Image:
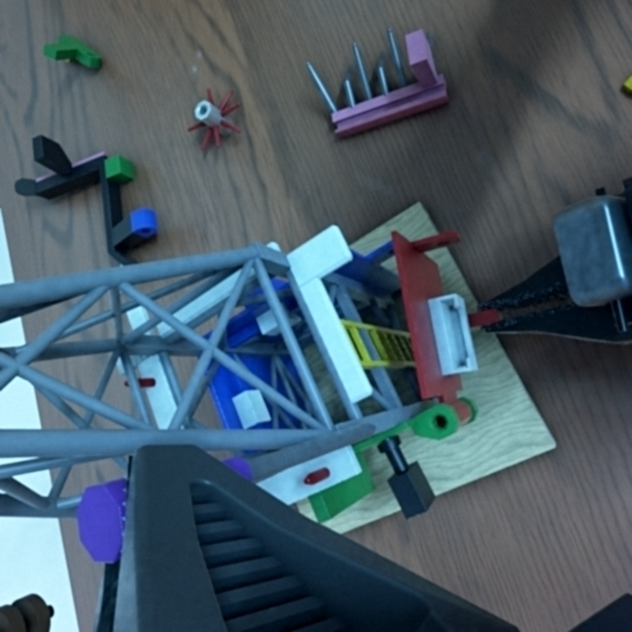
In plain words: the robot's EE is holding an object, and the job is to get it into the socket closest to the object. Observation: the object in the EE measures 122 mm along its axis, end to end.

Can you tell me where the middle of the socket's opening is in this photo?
(438, 422)
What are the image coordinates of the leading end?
(373, 427)
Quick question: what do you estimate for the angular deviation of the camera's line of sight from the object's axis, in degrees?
29
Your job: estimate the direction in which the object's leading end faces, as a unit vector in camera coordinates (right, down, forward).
[0.55, 0.02, 0.83]
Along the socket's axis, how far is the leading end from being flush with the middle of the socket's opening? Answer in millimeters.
Unclear from nearly end-on: probably 46 to 74 mm. A side view would settle it.
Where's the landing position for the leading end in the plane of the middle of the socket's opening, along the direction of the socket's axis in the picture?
(415, 413)
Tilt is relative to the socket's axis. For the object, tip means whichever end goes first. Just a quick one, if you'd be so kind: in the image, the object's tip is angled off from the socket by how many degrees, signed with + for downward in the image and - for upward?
-3°
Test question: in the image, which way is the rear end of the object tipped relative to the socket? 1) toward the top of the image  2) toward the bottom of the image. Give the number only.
2
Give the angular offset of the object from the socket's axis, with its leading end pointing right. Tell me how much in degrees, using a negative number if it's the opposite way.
8
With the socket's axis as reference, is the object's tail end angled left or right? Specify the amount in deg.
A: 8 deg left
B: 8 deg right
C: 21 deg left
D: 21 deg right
A
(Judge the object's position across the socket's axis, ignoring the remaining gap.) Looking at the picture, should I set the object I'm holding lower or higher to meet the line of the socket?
lower
